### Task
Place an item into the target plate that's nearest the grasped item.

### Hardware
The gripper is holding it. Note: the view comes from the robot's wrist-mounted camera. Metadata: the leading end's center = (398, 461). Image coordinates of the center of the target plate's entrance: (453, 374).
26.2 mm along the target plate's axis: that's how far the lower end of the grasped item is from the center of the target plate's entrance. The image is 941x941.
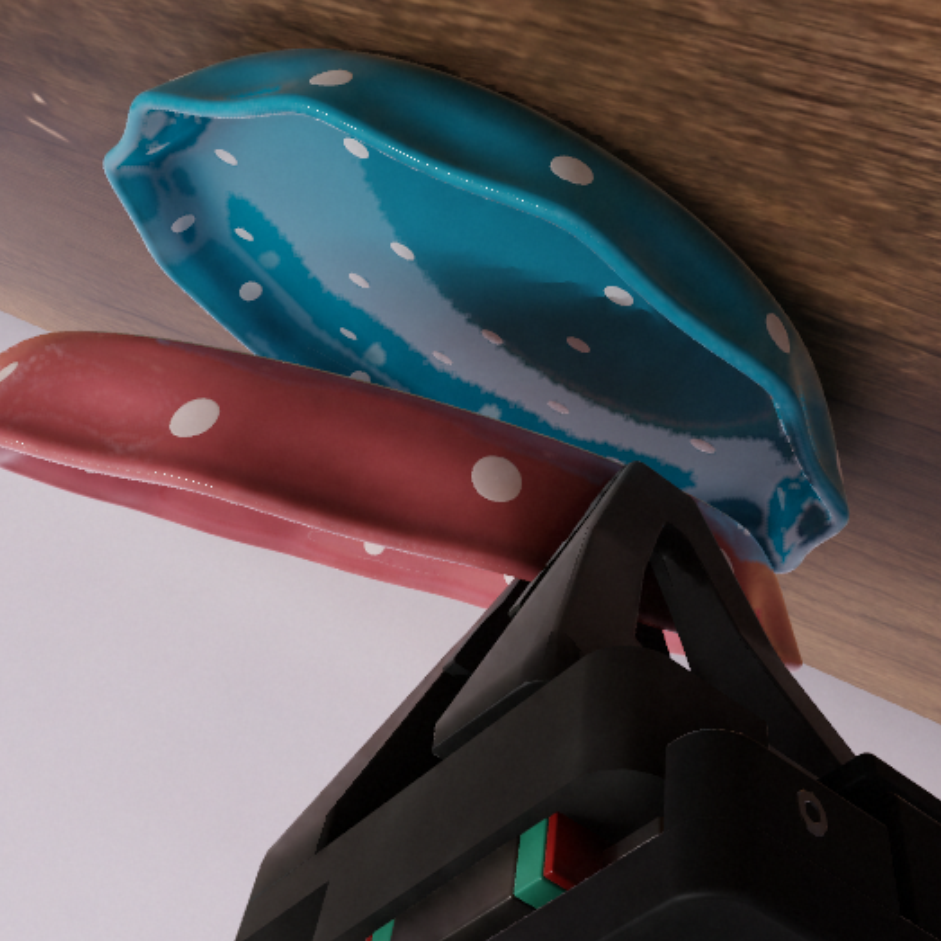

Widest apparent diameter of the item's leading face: 763 px
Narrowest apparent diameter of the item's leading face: 108 px
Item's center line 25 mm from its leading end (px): (367, 565)
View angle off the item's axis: 82°
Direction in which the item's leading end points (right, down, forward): [0.24, -0.91, 0.33]
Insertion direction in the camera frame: [0.45, -0.78, 0.43]
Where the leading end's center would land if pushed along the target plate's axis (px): (451, 371)
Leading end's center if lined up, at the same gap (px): (400, 464)
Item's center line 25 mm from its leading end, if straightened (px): (343, 554)
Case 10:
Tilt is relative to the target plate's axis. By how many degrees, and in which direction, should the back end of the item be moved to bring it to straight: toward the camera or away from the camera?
5°, toward the camera
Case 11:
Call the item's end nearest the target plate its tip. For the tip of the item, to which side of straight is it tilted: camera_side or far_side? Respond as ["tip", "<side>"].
["tip", "camera_side"]
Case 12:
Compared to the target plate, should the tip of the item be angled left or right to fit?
Right.
